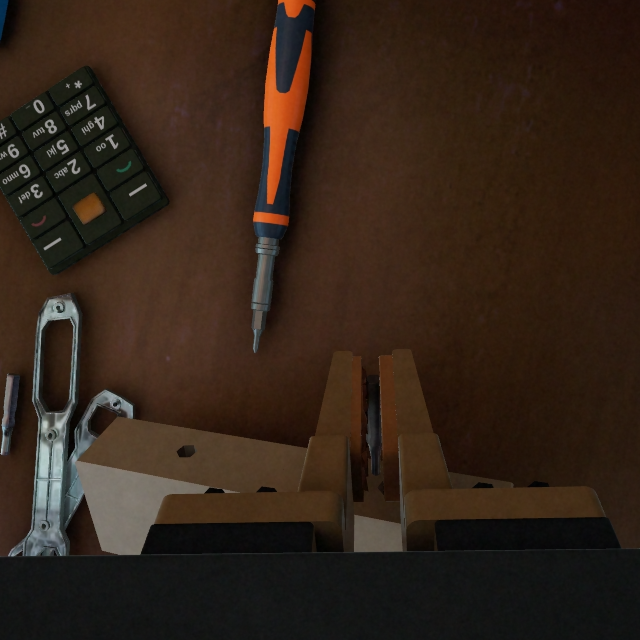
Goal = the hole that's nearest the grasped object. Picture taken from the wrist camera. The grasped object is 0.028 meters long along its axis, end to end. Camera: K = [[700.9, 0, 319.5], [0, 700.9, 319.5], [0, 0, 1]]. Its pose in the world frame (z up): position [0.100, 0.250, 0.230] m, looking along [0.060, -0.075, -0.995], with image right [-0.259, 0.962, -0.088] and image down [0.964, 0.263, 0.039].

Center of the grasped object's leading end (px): x=376, y=473
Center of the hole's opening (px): x=389, y=487
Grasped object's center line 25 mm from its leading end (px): x=373, y=389
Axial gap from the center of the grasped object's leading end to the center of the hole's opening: 2.8 mm
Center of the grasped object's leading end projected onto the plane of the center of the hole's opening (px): x=376, y=482

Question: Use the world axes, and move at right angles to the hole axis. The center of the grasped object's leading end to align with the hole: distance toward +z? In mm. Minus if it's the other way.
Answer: 1.7

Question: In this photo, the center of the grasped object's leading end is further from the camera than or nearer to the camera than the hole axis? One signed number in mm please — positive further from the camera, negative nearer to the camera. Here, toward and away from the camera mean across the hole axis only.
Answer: 1.9

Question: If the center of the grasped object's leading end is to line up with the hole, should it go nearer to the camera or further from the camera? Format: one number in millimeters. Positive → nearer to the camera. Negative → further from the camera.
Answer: 1.9

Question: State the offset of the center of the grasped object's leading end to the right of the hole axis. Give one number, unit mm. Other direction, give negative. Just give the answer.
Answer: -3.1

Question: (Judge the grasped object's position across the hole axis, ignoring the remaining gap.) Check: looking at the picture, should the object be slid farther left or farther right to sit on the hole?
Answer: Farther right

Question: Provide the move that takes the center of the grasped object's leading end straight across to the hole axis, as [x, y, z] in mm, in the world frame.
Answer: [-0.1, 3.2, 1.7]

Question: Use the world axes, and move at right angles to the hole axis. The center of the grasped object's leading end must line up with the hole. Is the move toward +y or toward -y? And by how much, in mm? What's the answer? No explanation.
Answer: +y, 3.2 mm

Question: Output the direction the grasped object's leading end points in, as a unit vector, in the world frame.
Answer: [0.86, 0.25, -0.45]

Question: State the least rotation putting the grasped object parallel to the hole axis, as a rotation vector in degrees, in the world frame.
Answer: [0, 1, 0]
